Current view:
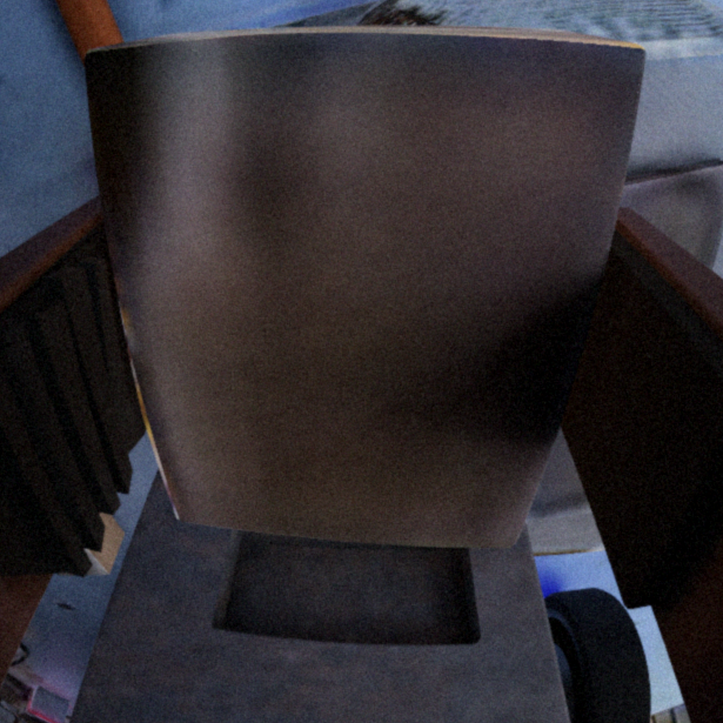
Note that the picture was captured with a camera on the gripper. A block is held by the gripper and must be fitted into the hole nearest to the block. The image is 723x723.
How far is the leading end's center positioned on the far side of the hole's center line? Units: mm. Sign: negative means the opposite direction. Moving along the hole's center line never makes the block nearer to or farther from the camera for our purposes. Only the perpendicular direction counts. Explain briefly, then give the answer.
Leading end at (351, 484), hole at (347, 582)
Gap along the axis ≈ 41.2 mm
Pushed straight in, it lands at (351, 603)
Its miss has a component of 21.2 px nearer to the camera
Scale that way ≈ 3.87 px/mm
Offset = 21.2 / 3.87 = 5.5 mm
So: -5.5
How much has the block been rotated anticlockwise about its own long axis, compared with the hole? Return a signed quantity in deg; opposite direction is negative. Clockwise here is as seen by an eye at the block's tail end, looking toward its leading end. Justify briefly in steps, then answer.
Across its leading end, its midline runs from (200, 471) to (503, 485)
Matched to the hole, that would run from (200, 472) to (503, 483)
So it's rolled about 1° clockwise
So: -1
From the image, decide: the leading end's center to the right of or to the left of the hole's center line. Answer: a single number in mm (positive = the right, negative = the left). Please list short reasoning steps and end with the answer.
Leading end at (351, 484), hole at (347, 582)
Gap along the axis ≈ 41.2 mm
Pushed straight in, it lands at (351, 603)
Its miss has a component of 4.4 px to the right
Scale that way ≈ 4.76 px/mm
Offset = 4.4 / 4.76 = 0.9 mm
So: 0.9
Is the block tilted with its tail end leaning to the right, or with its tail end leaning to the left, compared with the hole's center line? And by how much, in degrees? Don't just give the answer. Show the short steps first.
Leading end at (351, 484)
50 mm back along its center line: (357, 174)
If it were straight, that would be at (352, 175)
The difference has a component of 5.1 px to the right
At about 9.07 px/mm, that's 5.1 / 9.07 = 0.6 mm
Its tail end leans asin(0.6 / 50) = 1° that way, so its leading end points to the left
So: 1° right
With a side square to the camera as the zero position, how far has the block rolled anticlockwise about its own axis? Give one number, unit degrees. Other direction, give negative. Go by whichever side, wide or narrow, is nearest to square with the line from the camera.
-2
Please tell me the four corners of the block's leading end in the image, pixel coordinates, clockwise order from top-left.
(219, 418), (491, 430), (517, 550), (179, 534)
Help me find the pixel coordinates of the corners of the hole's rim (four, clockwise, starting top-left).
(234, 519), (465, 525), (481, 642), (209, 633)
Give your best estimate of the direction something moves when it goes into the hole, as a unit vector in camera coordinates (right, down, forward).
[-0.03, 0.92, 0.40]
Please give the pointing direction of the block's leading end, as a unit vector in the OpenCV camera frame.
[-0.04, 0.92, 0.39]
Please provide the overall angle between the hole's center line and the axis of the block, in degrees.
1
